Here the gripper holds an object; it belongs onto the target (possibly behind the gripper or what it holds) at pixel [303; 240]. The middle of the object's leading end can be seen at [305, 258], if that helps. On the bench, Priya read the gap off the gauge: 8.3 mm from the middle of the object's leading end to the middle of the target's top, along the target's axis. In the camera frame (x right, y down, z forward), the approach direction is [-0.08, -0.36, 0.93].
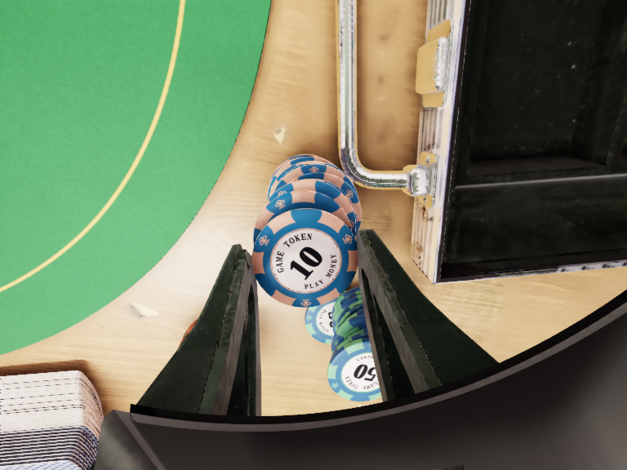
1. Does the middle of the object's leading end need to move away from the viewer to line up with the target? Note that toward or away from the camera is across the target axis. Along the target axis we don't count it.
No
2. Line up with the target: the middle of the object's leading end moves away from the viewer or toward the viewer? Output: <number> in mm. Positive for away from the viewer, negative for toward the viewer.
-4
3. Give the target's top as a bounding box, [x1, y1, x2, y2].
[253, 192, 352, 284]
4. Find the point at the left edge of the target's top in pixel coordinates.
[253, 247]
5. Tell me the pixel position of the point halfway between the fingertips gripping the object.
[304, 248]
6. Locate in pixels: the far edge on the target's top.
[309, 284]
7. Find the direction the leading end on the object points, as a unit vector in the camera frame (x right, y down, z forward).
[-0.08, -0.34, 0.94]
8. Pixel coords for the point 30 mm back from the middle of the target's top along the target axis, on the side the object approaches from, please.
[308, 277]
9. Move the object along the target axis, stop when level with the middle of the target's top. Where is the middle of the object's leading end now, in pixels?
[304, 249]
